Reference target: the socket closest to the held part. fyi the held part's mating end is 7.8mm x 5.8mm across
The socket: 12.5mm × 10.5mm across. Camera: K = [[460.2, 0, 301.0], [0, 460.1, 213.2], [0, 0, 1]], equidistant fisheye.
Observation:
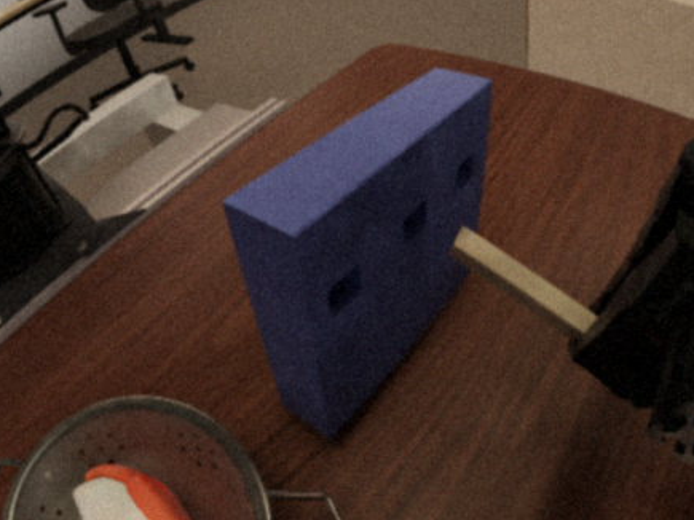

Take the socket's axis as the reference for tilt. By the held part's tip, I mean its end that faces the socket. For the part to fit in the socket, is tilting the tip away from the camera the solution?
Yes
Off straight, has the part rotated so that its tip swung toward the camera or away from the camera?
Toward the camera
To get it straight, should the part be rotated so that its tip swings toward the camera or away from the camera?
Away from the camera
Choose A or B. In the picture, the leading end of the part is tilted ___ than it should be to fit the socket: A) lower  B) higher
B
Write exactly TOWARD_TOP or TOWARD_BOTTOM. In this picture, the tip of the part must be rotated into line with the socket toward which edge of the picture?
TOWARD_BOTTOM
